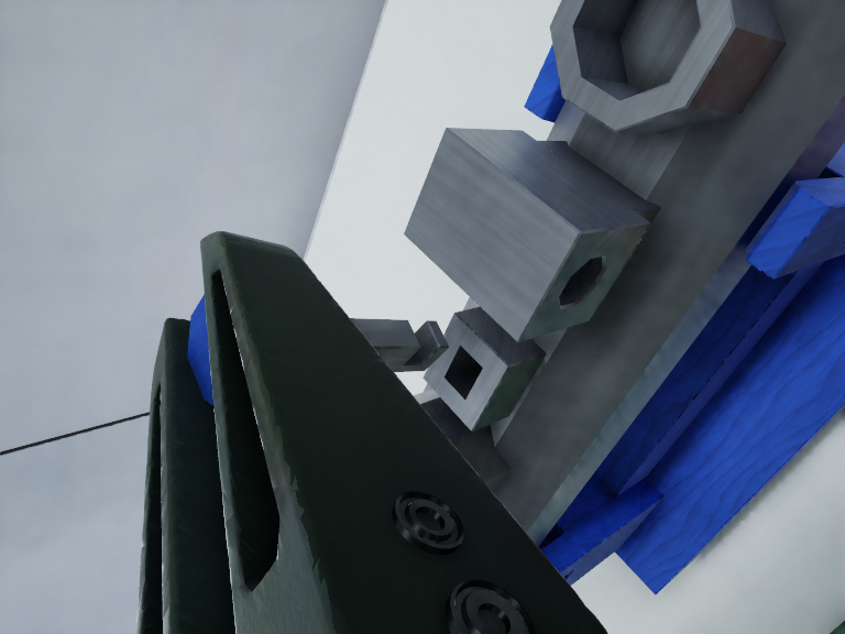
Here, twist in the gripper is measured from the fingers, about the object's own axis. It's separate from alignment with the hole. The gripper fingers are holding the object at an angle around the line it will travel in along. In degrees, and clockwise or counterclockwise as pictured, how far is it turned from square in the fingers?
9.7 degrees, clockwise
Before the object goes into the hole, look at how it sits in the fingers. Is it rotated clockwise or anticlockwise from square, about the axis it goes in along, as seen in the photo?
It's rotated clockwise from square.
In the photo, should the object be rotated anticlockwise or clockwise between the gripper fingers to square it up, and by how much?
It should be rotated 9.7° anticlockwise between the fingers.
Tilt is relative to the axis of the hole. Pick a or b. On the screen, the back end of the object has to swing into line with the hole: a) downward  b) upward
a
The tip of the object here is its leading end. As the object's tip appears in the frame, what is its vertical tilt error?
Tip tilted down
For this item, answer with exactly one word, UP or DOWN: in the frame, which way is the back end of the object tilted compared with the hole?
UP
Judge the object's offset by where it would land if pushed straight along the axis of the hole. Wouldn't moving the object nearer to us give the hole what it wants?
No
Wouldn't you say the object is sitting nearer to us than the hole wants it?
Yes
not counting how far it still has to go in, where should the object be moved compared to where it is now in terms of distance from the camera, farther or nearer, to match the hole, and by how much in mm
farther, 3.6 mm
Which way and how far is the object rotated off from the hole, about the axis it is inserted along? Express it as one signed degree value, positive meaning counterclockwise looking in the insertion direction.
-14.7°
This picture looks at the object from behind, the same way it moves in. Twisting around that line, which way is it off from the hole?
Clockwise.
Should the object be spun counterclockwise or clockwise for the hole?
Counterclockwise
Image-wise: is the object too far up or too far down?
Too far up
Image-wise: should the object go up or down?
Down
